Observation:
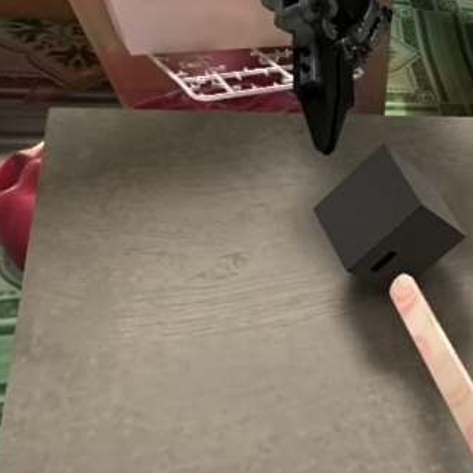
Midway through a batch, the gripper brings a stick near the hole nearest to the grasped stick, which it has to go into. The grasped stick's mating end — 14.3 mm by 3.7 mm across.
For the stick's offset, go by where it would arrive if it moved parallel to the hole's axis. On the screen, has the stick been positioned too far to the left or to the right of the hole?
It has been positioned too far to the right.
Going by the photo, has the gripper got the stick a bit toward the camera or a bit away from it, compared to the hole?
A bit toward the camera, 4.7 mm.
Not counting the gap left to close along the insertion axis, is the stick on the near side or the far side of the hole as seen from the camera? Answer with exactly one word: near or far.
near
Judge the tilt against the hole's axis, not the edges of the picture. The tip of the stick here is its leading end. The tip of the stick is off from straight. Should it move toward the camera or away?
toward
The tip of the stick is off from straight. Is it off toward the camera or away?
away
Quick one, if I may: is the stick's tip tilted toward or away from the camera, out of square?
Away
